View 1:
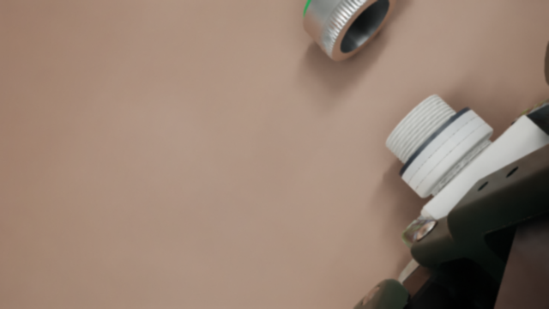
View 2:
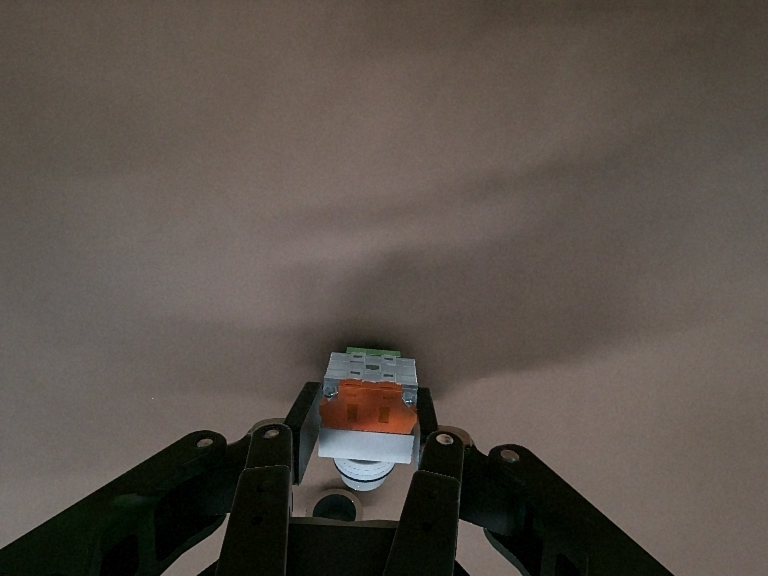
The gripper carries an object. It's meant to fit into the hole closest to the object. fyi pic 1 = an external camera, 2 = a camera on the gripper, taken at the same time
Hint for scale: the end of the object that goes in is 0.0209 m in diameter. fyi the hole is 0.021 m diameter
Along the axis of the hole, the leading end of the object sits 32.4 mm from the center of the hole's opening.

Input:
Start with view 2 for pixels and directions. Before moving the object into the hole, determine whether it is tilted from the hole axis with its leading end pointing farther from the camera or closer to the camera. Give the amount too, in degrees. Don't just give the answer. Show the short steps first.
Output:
Leading end at (363, 471)
50 mm back along its center line: (371, 377)
If it were straight, that would be at (370, 378)
The difference has a component of 0.4 px farther from the camera
At about 1.49 px/mm, that's 0.4 / 1.49 = 0.3 mm
Its tail end leans asin(0.3 / 50) = 0° that way
=> 0°
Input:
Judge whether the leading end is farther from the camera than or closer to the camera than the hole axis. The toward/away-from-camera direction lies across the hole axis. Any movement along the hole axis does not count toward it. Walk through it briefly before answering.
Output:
View 2: leading end at (363, 471), hole at (334, 513)
View 1: leading end at (410, 120), hole at (364, 26)
Let g be the gap along the axis, d the offset away from view 2's camera, and s the offset to the right in view 2
s ≈ 12.5 mm
In view 2 it looks 15.8 mm out along the axis: 0.59 g + 0.8 d - 0.04 s = 15.8
In view 1 it looks 28.3 mm out along the axis: 0.94 g + 0.32 d - 0.09 s = 28.3
Solving: g = 32.5 mm, d = -3.6 mm
=> Closer
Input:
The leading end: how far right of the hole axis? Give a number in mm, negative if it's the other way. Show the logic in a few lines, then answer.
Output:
Leading end at (363, 471), hole at (334, 513)
Gap along the axis ≈ 32.4 mm
Pushed straight in, it lands at (359, 521)
Its miss has a component of 25.8 px right
Scale that way ≈ 2.06 px/mm
Offset = 25.8 / 2.06 = 12.5 mm
=> 12.5
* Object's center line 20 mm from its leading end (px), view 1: (461, 168)
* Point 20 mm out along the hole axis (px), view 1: (410, 67)
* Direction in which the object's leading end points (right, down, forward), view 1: [-0.65, -0.70, 0.29]
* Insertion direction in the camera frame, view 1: [-0.66, -0.69, 0.30]
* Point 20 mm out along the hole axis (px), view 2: (335, 483)
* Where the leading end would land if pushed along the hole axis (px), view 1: (334, 49)
